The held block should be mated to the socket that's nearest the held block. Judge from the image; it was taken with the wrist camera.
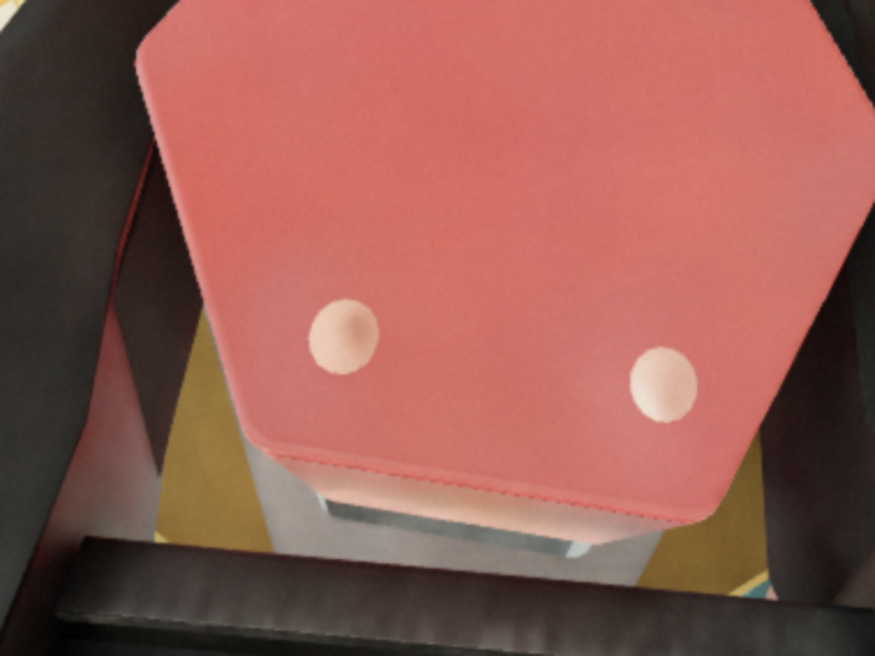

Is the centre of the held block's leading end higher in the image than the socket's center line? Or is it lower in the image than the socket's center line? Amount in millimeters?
0 mm

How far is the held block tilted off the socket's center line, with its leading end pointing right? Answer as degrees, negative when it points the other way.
1

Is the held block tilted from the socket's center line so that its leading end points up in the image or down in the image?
Up

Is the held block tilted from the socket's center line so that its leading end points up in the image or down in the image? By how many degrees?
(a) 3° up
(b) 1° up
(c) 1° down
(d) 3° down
a
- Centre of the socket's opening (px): [480, 300]
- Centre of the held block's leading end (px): [492, 259]
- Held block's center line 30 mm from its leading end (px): [511, 151]
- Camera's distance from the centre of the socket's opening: 12.1 cm

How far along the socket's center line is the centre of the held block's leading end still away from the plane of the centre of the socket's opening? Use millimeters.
Hard to tell when looking along the axis: probably 8 to 21 mm. A look from the side would help.
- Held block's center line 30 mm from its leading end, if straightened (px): [521, 129]
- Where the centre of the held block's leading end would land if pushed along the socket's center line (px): [481, 305]
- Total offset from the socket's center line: 0 mm
